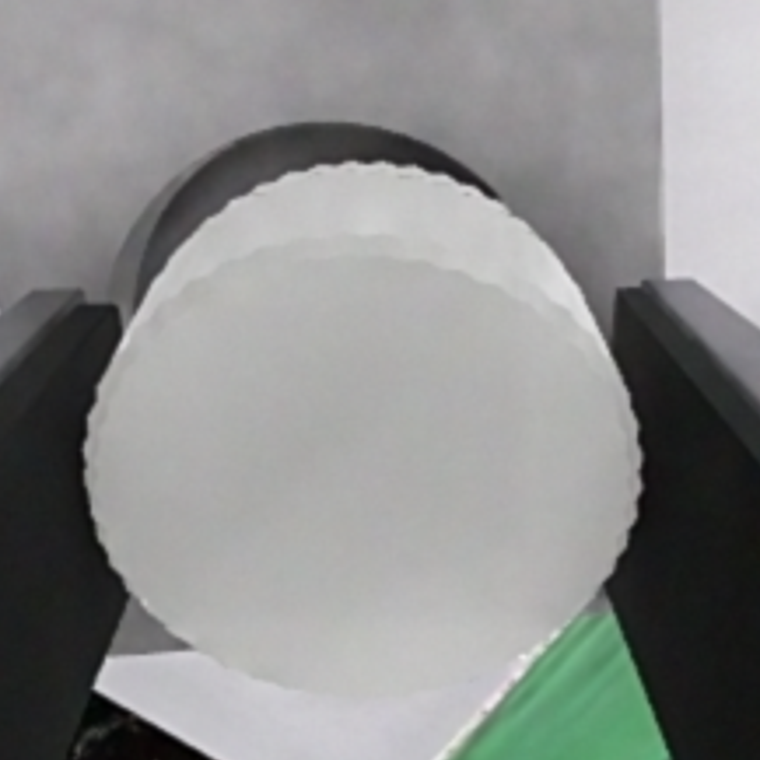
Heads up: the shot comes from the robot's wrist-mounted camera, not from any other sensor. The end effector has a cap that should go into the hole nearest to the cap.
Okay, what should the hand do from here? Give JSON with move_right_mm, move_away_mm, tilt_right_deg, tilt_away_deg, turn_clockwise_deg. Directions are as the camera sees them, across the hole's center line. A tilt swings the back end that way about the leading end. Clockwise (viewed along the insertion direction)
{"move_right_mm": -3.5, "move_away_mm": 0.4, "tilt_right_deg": -2, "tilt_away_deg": -9, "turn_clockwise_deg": 0}
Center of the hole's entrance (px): (329, 360)
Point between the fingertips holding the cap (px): (364, 425)
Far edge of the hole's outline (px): (297, 562)
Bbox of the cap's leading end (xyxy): [144, 159, 588, 555]
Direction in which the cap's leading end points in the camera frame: [0.01, -0.46, 0.89]
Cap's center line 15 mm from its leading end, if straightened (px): (359, 446)
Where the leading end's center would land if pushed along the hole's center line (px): (367, 362)
